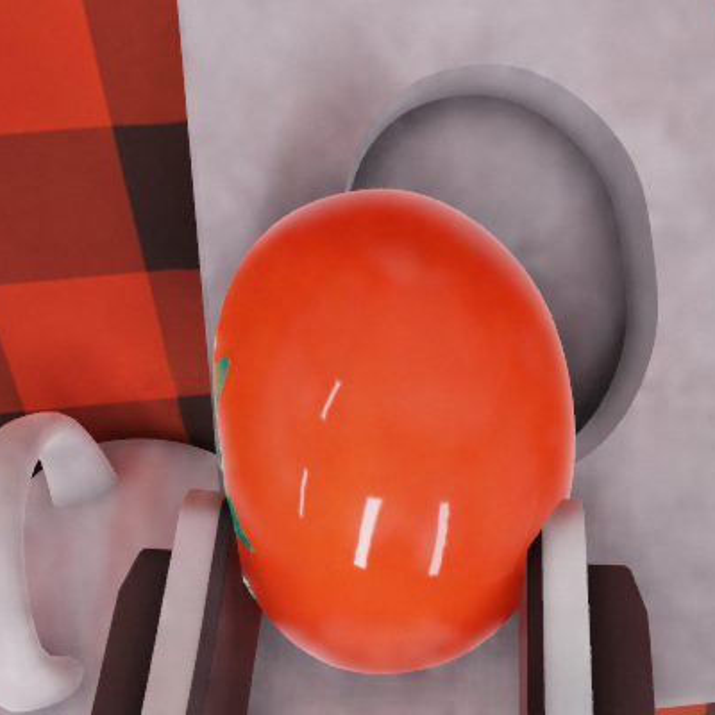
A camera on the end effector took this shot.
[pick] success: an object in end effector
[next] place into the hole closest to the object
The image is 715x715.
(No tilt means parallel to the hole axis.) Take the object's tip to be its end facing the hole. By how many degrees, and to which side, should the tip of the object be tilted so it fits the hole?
3° to the right
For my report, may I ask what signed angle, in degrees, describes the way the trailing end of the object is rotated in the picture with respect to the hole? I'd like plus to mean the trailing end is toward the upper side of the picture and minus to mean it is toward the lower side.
-14°
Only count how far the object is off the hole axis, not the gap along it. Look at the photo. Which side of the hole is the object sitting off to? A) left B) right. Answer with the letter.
A
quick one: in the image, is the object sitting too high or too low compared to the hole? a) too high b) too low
b
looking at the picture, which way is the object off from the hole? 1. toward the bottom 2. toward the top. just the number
1
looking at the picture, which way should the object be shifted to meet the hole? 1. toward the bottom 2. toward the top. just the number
2
